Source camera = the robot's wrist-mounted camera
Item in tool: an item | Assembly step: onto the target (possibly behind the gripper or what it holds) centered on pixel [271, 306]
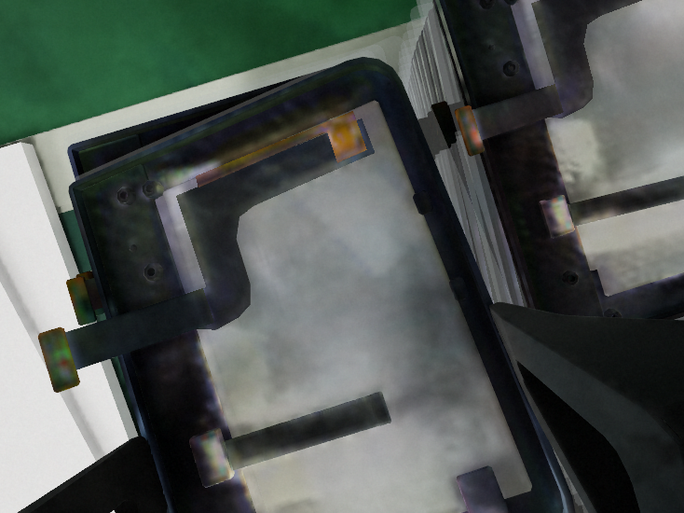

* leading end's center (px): (307, 341)
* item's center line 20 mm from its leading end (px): (285, 349)
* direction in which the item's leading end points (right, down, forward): [0.17, 0.09, 0.98]
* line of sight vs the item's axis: 14.8°
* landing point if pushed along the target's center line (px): (315, 326)
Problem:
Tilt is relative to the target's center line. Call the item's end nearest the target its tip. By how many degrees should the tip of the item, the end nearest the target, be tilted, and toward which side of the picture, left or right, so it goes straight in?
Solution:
6.7° to the left
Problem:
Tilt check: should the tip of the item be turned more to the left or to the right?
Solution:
left
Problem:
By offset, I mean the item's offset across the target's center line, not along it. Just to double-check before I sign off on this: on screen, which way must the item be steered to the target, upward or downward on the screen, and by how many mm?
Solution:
Upward, 5.5 mm
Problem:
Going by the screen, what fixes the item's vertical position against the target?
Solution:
Bring it higher
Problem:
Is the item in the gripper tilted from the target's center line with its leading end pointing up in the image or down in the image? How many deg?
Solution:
down, 8.1°
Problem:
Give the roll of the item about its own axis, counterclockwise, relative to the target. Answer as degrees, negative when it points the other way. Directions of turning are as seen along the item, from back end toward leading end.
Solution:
6.2
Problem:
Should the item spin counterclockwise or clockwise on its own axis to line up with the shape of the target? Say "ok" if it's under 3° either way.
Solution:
clockwise
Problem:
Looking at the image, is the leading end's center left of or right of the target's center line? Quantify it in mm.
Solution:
right, 12.6 mm
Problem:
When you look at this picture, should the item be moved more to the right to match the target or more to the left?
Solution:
left
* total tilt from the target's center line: 10.5°
